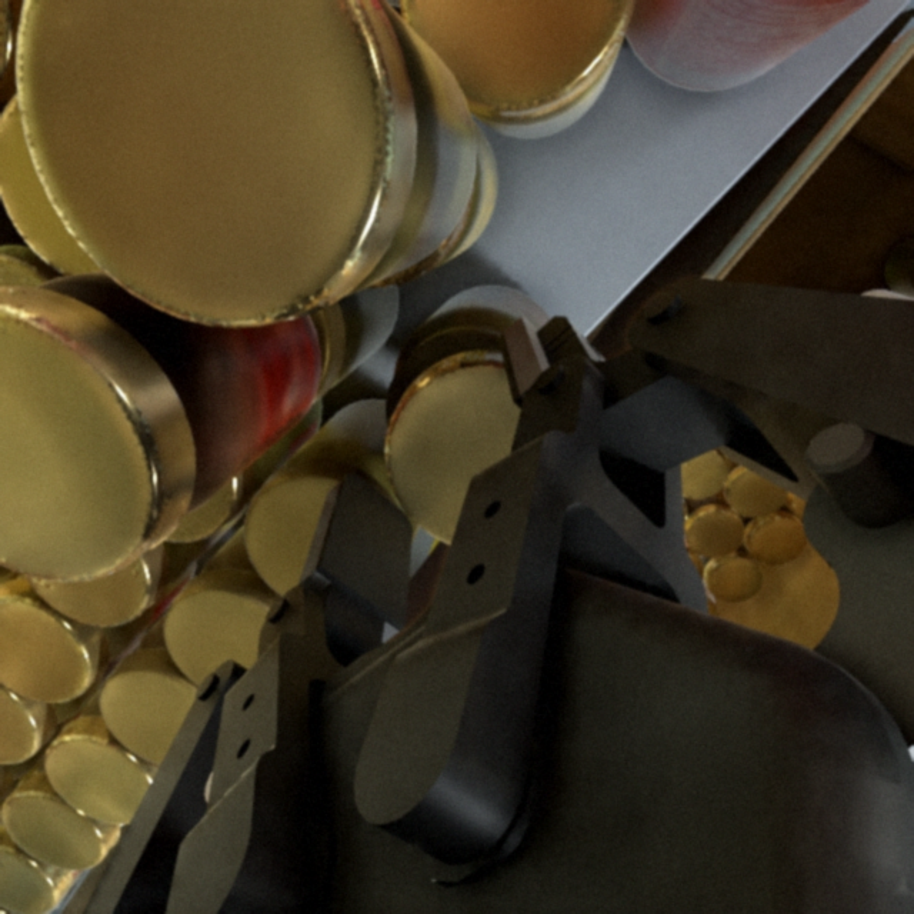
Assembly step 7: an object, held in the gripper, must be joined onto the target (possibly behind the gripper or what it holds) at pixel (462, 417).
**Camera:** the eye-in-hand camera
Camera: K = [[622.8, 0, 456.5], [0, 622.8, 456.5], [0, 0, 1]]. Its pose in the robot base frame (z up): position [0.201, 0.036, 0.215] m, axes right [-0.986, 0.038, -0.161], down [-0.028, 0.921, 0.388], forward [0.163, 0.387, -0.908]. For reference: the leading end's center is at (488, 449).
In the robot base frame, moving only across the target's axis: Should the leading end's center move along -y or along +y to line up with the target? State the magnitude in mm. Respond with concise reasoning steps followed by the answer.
Move right ≈ -9.1 mm, along [-0.93, 0.36, 0.00]
Move to the far side ≈ -1.8 mm, along [0.36, 0.93, 0.00]
y: -9.1 × 0.36 + -1.8 × 0.93 = -5.0 mm
Final answer: -y, 5.0 mm
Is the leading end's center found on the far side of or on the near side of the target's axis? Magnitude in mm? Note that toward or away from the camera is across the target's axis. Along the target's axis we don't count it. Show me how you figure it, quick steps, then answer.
Leading end at (488, 449), target at (462, 417)
Gap along the axis ≈ 9.7 mm
Pushed straight on, it lands at (492, 435)
Its miss has a component of 6.4 px to the far side
Scale that way ≈ 3.45 px/mm
Offset = 6.4 / 3.45 = 1.9 mm
Final answer: Far side, 1.9 mm
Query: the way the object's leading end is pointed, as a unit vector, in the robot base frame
[0.02, 0.05, -1.00]
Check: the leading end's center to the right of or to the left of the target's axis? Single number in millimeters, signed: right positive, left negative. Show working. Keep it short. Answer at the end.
Leading end at (488, 449), target at (462, 417)
Gap along the axis ≈ 9.7 mm
Pushed straight on, it lands at (492, 435)
Its miss has a component of 33.8 px right
Scale that way ≈ 3.71 px/mm
Offset = 33.8 / 3.71 = 9.1 mm
Final answer: 9.1
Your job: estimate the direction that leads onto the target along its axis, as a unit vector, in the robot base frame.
[0.00, 0.00, -1.00]
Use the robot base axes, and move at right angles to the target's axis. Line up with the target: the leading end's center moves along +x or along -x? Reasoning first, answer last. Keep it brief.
Move right ≈ -9.1 mm, along [-0.93, 0.36, 0.00]
Move to the far side ≈ -1.8 mm, along [0.36, 0.93, 0.00]
x: -9.1 × -0.93 + -1.8 × 0.36 = 7.8 mm
Final answer: +x
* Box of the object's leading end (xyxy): [390, 349, 589, 538]
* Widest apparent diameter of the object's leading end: 200 px
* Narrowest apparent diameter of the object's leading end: 187 px
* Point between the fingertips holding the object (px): (452, 442)
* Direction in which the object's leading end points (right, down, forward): [0.15, -0.34, 0.93]
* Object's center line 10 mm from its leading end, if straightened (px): (483, 464)
